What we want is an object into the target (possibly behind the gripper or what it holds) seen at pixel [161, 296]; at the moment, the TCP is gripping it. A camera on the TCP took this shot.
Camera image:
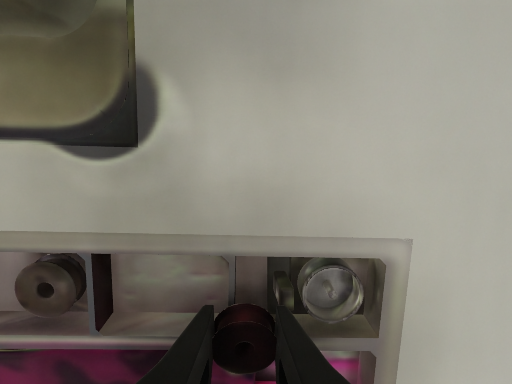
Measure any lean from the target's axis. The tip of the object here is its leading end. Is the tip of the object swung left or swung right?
It's swung left.

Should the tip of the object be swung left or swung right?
It should be swung right.

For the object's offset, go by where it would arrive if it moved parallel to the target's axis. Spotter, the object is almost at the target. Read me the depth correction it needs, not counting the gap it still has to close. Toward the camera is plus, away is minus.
+3.1 mm

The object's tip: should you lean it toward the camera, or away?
away

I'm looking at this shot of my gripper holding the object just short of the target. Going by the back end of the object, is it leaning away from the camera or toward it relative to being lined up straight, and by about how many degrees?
Away from the camera, 11°

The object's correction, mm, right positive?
-28.8 mm
